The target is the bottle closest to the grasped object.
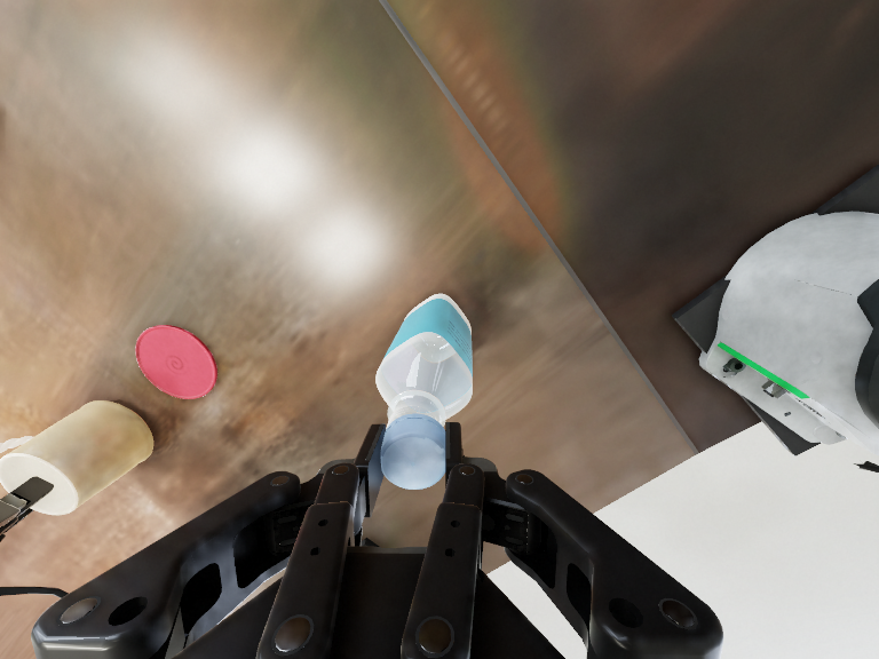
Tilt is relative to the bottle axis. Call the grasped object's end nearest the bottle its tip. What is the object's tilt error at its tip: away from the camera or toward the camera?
The tip is off by 4.5° away from the camera.

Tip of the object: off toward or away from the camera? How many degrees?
Away, 4.5°

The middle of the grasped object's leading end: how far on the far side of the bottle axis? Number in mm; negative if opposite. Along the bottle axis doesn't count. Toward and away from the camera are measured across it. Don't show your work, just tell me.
-3.5

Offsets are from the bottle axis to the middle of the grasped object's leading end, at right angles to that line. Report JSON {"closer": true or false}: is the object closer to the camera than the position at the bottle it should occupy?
{"closer": true}
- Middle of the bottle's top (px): (411, 435)
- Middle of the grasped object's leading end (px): (415, 441)
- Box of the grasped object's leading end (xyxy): [383, 413, 447, 467]
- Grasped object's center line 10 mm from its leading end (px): (414, 454)
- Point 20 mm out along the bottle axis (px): (404, 464)
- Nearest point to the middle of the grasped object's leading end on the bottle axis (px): (409, 445)
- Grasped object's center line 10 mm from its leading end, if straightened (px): (412, 455)
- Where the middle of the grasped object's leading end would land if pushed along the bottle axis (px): (418, 431)
